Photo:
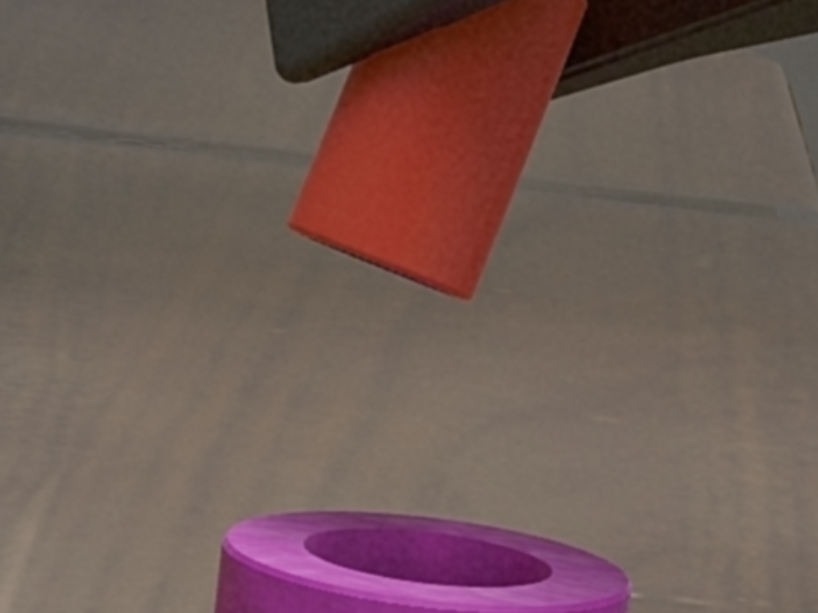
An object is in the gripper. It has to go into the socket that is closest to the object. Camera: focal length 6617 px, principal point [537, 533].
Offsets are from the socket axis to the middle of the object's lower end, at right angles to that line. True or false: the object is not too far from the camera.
False
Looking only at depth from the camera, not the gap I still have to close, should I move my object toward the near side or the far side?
Toward the near side.
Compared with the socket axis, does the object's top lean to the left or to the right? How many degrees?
15 deg right
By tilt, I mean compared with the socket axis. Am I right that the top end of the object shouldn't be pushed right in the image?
Yes
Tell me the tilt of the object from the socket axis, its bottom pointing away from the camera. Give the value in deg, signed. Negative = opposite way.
-10
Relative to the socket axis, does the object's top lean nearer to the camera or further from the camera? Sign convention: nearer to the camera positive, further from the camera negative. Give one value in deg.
-10
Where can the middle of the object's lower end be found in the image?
[377, 265]
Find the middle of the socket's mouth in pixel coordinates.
[427, 557]
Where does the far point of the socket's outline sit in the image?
[430, 532]
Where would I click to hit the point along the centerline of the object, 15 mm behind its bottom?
[439, 112]
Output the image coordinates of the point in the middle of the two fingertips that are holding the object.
[331, 47]
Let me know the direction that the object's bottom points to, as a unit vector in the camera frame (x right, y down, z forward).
[-0.38, 0.93, 0.02]
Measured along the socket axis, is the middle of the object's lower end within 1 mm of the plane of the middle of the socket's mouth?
no
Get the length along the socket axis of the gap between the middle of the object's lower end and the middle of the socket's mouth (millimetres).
25.8
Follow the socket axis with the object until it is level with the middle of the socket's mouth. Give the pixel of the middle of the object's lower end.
[345, 542]
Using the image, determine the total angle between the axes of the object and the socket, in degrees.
18
